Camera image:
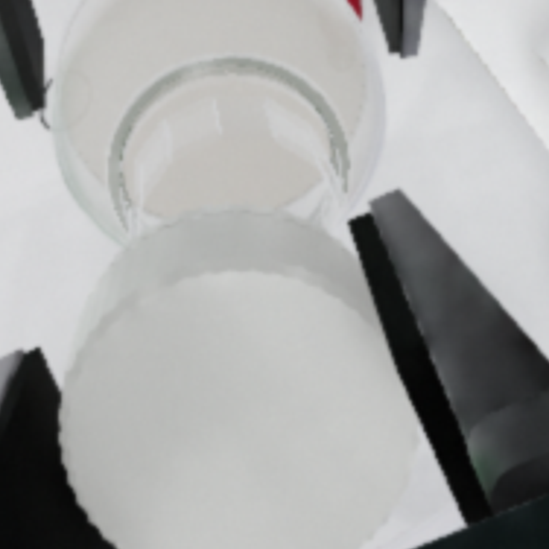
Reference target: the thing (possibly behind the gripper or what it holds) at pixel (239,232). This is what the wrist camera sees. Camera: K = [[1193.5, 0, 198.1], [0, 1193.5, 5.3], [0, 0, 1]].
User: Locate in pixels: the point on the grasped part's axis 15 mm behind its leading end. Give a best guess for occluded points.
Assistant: (238,417)
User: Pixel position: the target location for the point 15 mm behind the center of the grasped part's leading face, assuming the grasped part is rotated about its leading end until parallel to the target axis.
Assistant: (245,432)
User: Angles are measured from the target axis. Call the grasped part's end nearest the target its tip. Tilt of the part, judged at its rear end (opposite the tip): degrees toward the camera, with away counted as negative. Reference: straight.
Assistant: 7°
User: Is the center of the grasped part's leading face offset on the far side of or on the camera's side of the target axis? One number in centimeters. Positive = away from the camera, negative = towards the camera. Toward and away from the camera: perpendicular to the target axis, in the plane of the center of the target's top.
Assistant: -0.16
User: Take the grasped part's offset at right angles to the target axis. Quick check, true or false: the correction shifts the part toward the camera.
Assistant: False
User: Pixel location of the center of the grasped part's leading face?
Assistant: (234,354)
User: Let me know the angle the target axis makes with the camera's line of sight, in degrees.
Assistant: 27°
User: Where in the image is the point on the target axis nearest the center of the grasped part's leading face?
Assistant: (263,362)
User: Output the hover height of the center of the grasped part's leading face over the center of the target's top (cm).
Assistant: 3.40 cm
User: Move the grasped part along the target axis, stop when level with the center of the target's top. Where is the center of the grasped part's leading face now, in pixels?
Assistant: (216,226)
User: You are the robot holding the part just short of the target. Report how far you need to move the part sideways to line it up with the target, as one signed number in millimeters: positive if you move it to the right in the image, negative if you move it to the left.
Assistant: +3.3 mm
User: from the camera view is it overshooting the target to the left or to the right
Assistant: to the left
